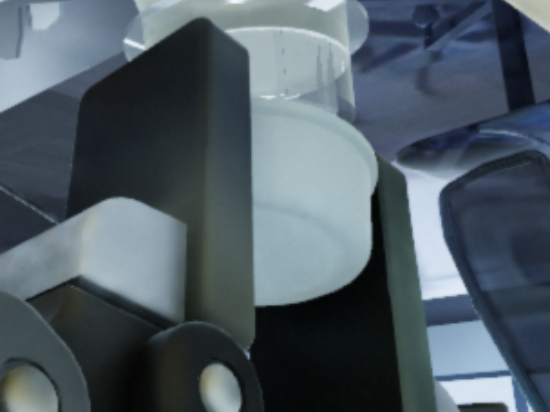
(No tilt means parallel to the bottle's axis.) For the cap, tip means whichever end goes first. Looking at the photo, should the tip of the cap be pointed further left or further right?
It should be pointed further left.
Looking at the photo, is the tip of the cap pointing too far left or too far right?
It's pointing too far right.
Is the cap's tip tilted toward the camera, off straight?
No.
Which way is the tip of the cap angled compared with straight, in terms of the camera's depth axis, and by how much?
Away from the camera, 19°
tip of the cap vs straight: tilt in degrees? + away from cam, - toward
+19°
